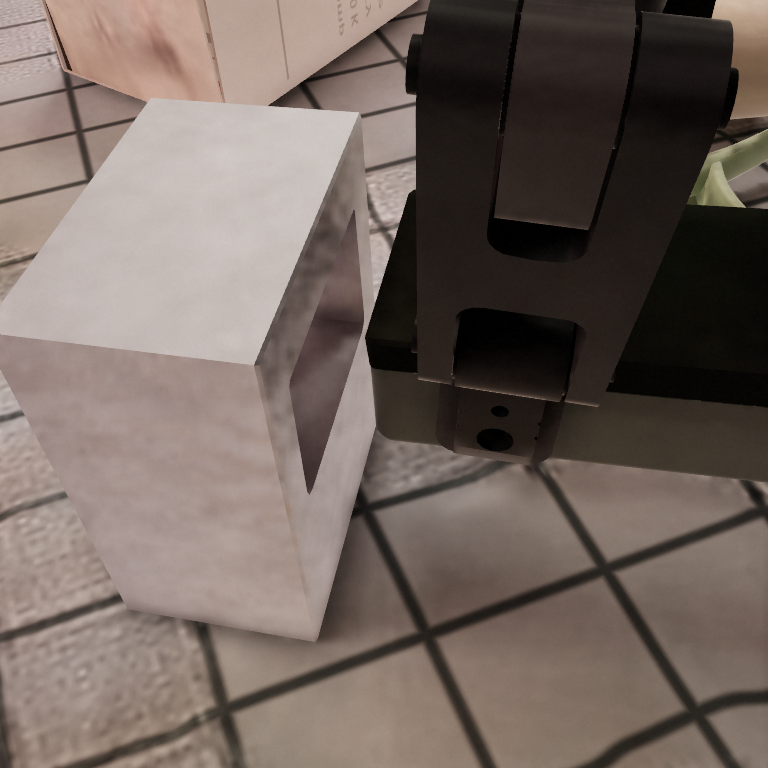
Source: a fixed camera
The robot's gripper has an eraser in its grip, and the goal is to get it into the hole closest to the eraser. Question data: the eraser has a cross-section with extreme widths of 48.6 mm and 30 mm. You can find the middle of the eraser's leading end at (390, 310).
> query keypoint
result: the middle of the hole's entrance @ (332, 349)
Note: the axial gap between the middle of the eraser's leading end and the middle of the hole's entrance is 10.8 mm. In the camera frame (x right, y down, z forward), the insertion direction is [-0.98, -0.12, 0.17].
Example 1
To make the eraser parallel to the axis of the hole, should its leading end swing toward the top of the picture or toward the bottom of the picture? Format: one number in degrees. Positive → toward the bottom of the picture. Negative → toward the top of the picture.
-1
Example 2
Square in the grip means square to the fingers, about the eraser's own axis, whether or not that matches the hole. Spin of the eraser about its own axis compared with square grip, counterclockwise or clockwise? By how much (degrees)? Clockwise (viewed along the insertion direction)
0°
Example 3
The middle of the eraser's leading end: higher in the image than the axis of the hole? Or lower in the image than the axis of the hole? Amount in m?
0.0097 m higher
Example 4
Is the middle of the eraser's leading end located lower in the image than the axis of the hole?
No
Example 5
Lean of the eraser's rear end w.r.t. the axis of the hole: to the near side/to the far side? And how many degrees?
1° to the near side
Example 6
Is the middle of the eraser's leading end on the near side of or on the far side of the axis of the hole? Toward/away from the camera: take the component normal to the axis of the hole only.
Far side
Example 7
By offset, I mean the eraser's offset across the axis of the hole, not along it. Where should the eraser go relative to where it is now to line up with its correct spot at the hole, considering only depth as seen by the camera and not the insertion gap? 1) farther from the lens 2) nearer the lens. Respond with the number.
2
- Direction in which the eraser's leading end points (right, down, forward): [-0.98, -0.10, 0.19]
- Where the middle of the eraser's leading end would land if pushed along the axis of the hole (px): (341, 304)
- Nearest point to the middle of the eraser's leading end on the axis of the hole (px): (382, 355)
